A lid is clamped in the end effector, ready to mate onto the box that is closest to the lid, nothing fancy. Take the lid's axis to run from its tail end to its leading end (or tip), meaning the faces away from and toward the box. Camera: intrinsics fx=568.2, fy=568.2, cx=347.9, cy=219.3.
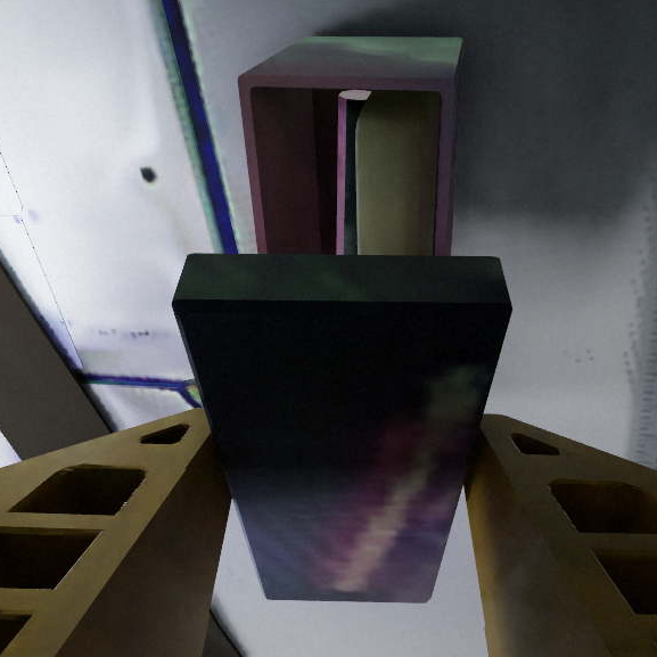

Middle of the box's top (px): (351, 333)
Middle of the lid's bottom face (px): (345, 458)
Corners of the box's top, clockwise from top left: (240, 78), (454, 83), (430, 514), (287, 489)
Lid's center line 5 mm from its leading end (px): (345, 488)
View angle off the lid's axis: 64°
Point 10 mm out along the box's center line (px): (339, 370)
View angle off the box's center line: 40°
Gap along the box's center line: 15.6 mm
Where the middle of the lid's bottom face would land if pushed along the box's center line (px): (363, 393)
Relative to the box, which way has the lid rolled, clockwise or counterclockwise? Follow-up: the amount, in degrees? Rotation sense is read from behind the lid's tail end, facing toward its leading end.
Clockwise, 3°
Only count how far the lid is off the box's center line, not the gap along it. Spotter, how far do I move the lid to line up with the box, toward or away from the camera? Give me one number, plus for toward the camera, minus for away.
+13.5 mm
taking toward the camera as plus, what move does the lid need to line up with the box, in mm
+13.5 mm
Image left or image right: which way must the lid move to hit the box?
Image left
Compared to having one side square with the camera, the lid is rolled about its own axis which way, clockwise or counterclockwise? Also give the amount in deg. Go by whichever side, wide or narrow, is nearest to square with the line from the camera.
Counterclockwise, 1°
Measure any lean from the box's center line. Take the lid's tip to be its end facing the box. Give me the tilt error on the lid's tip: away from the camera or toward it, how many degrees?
Toward the camera, 11°
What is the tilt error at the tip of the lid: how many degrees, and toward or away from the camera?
11° toward the camera
